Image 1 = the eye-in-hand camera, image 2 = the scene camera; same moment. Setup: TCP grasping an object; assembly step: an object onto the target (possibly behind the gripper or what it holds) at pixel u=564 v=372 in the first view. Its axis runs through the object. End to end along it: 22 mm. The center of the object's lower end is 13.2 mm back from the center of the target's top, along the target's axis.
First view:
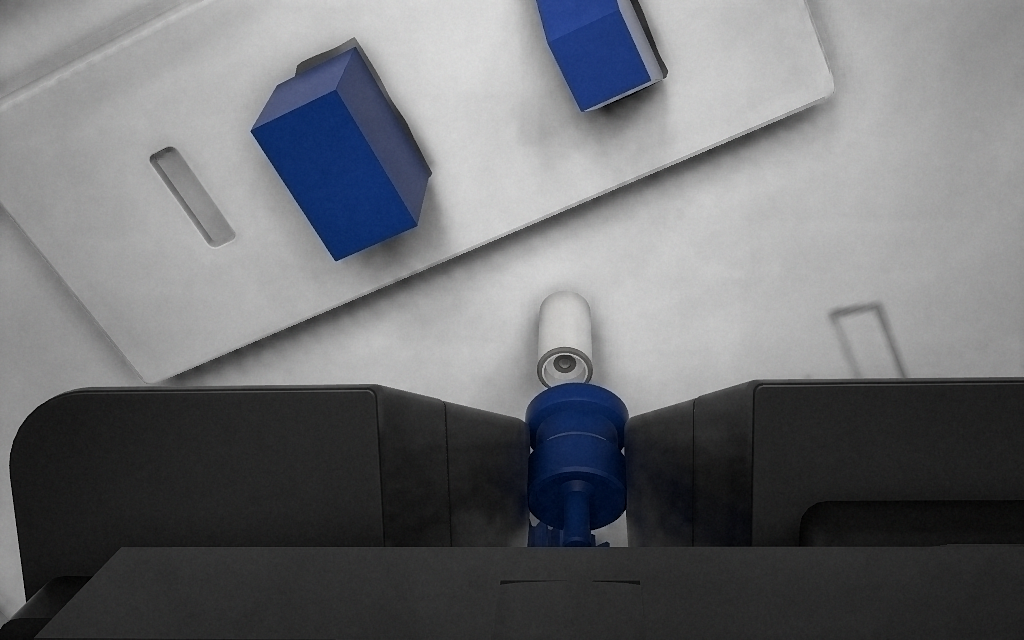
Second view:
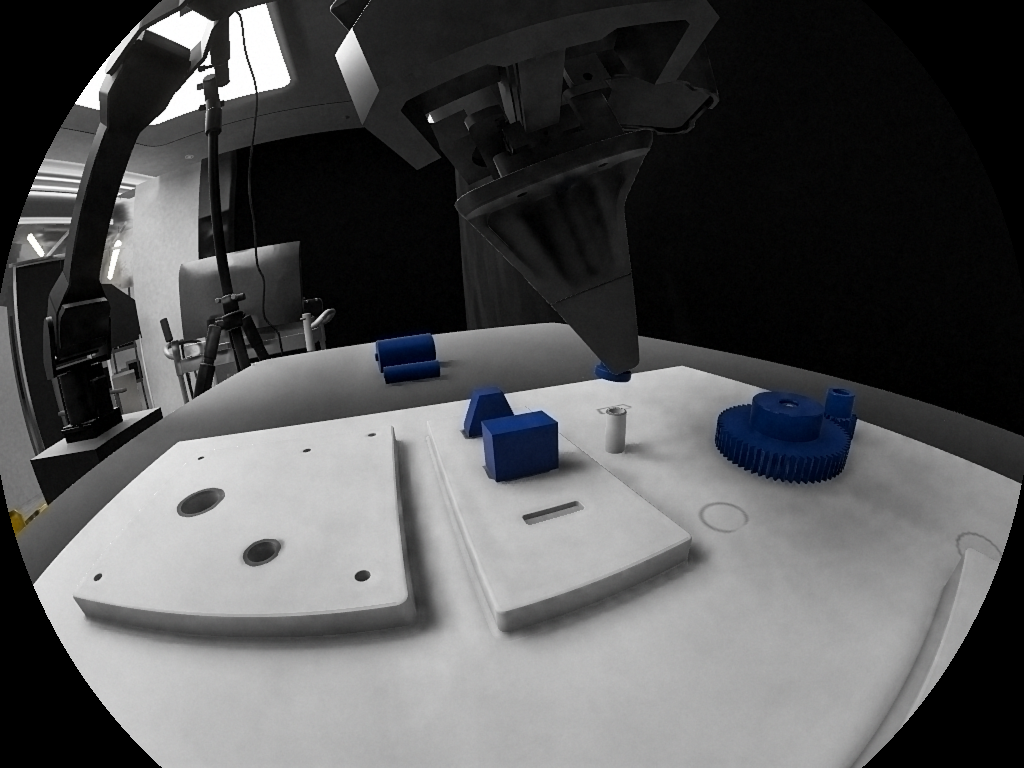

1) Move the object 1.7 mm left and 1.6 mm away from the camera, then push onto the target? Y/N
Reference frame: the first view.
No. Tilt the object's back end 10° towards the camera, pivoting on its leading end. Then make that move, and guide it straight on.

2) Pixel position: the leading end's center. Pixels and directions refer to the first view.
(576, 416)

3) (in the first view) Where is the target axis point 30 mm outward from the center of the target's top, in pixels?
(564, 506)

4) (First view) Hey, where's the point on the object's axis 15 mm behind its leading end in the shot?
(576, 501)

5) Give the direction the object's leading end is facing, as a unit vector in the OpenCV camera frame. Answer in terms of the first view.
[0.04, -0.67, 0.74]

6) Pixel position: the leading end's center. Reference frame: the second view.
(612, 377)

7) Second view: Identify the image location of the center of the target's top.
(616, 410)

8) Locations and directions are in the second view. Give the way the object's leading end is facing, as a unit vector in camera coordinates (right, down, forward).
[-0.12, 0.95, 0.28]

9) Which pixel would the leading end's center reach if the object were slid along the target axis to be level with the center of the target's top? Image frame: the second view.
(611, 409)

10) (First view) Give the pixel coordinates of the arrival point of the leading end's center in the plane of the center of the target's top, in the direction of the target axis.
(576, 363)
